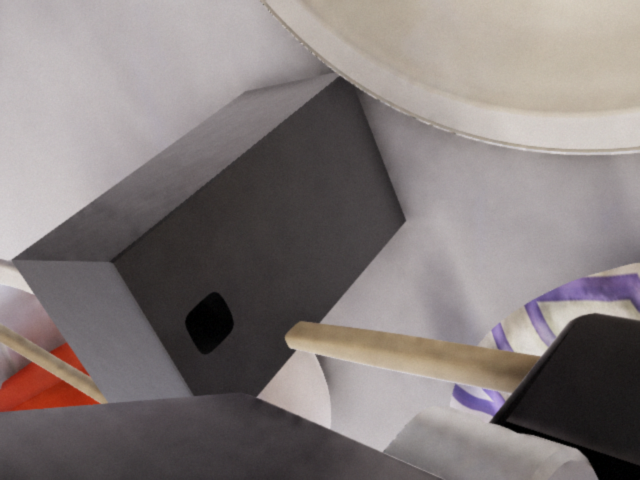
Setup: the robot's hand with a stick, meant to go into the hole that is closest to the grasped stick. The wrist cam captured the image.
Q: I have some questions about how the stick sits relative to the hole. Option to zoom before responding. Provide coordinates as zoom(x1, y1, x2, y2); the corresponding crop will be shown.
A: zoom(140, 200, 420, 480)
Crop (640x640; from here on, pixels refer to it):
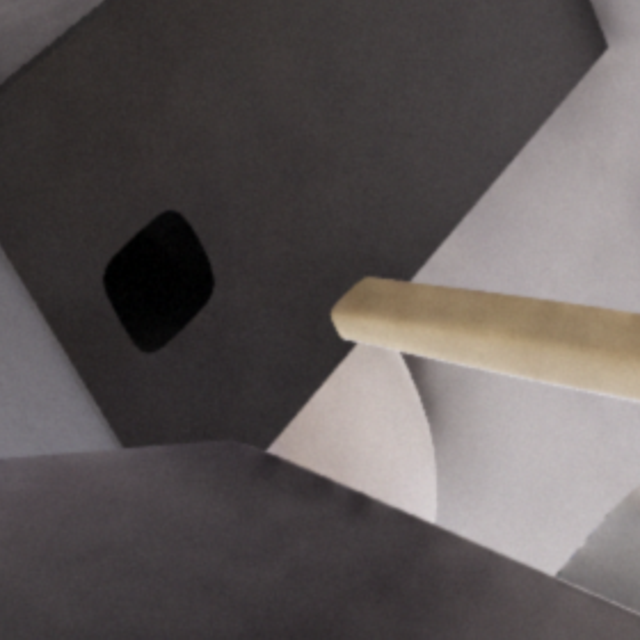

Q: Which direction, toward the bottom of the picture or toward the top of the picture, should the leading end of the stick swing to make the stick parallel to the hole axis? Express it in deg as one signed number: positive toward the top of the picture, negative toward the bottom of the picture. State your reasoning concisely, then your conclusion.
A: Leading end at (353, 307)
20 mm back along its center line: (536, 338)
If it were straight, that would be at (554, 328)
The difference has a component of 12.0 px toward the bottom of the picture
At about 13.96 px/mm, that's 12.0 / 13.96 = 0.9 mm
Its rear end leans asin(0.9 / 20) = 3° that way, so its leading end points toward the top of the picture
Final answer: -3

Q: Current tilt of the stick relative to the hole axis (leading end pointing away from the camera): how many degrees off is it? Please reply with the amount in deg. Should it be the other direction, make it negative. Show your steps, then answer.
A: If it were straight, the stick would be seen about 47° from end-on
It's seen about 42° from end-on
Its rear end leans 47 - 42 = 5° nearer to the camera, so its leading end points further from the camera
Final answer: +5

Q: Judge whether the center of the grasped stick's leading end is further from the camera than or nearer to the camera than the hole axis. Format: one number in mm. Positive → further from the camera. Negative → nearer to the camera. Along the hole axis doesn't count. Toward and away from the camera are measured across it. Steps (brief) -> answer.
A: Leading end at (353, 307), hole at (160, 281)
Gap along the axis ≈ 16.3 mm
Pushed straight in, it lands at (216, 292)
Its miss has a component of 56.7 px further from the camera
Scale that way ≈ 8.77 px/mm
Offset = 56.7 / 8.77 = 6.5 mm
Final answer: +6.5
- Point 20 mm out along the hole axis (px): (332, 298)
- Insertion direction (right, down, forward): [-0.75, 0.01, 0.66]
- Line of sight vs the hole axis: 41 deg
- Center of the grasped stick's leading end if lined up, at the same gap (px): (298, 295)
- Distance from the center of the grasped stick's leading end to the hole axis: 6.5 mm
